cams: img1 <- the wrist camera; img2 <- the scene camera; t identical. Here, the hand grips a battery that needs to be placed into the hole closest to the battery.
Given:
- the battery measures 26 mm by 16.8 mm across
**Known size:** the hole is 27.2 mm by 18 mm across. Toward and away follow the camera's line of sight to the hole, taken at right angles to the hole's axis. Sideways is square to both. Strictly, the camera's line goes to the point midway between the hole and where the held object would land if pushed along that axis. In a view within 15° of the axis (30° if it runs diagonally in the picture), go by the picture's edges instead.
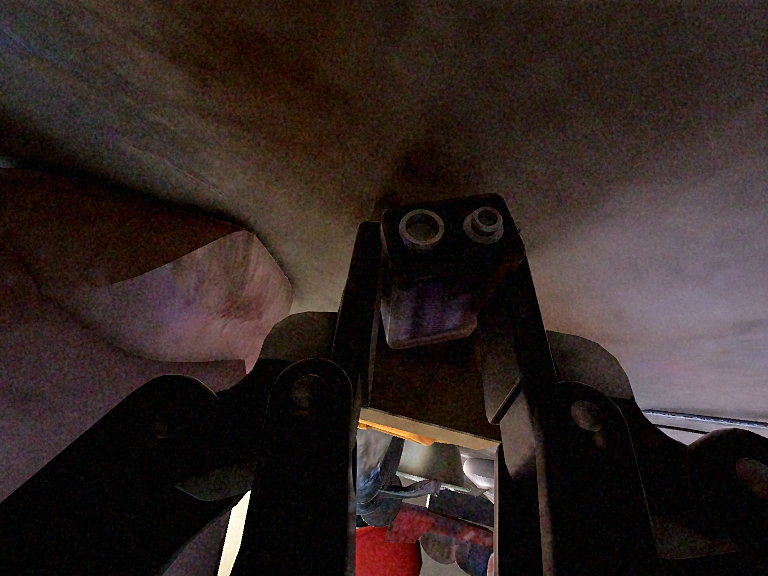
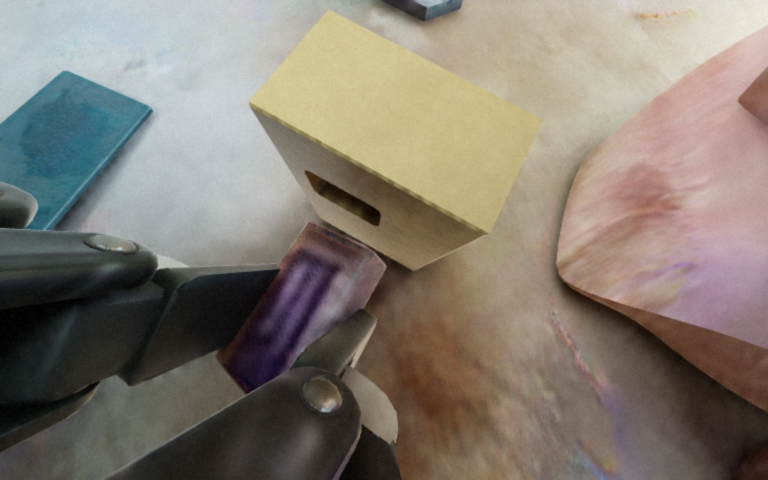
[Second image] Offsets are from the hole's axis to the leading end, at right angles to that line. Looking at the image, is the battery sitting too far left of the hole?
No
